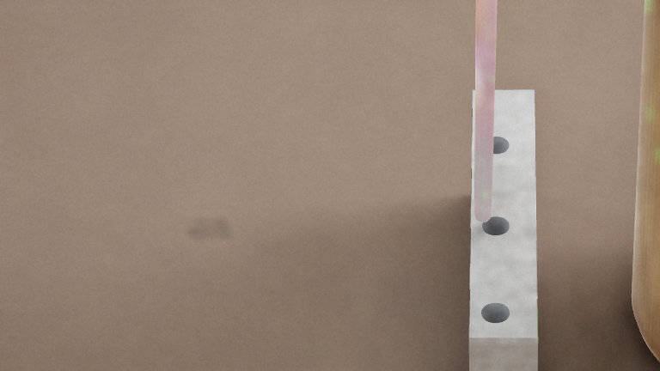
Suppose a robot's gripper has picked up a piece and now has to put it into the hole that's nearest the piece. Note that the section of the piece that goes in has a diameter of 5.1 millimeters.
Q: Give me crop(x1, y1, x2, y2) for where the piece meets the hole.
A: crop(410, 140, 540, 270)
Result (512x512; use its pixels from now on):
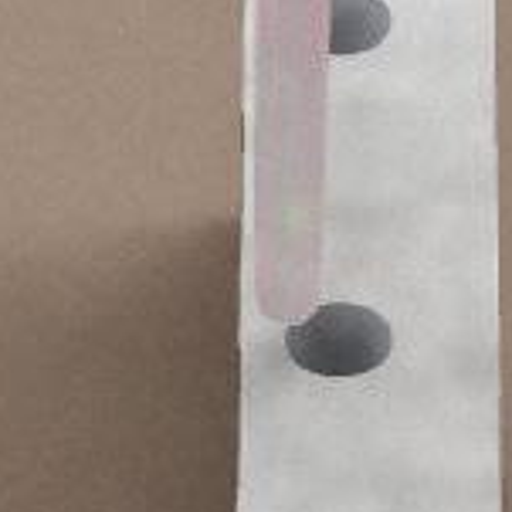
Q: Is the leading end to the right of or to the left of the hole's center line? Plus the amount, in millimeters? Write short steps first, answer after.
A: Leading end at [287, 316], hole at [338, 339]
Gap along the axis ≈ 2.9 mm
Pushed straight in, it lands at [287, 347]
Its miss has a component of 50.9 px left
Scale that way ≈ 14.46 px/mm
Offset = 50.9 / 14.46 = 3.5 mm
Answer: 3.5 mm left
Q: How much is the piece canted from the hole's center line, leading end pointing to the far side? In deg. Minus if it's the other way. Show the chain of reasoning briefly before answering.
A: If it were straight, the piece would be seen about 47° from end-on
It's seen about 61° from end-on
Its back end leans 61 - 47 = 14° to the far side, so its leading end points to the near side
Answer: -14
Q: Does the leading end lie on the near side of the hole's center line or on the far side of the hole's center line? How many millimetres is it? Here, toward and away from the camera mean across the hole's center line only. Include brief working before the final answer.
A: Leading end at [287, 316], hole at [338, 339]
Gap along the axis ≈ 2.9 mm
Pushed straight in, it lands at [287, 347]
Its miss has a component of 7.7 px to the near side
Scale that way ≈ 9.95 px/mm
Offset = 7.7 / 9.95 = 0.8 mm
Answer: 0.8 mm to the near side
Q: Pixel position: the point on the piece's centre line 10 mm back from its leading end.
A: [289, 189]
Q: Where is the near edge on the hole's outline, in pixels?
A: [338, 377]
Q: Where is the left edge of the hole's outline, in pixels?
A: [283, 339]
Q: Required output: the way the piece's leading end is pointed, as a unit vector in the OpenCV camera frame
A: [0.02, 0.88, 0.48]
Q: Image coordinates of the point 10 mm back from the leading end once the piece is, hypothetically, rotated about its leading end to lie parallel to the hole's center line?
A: [286, 210]
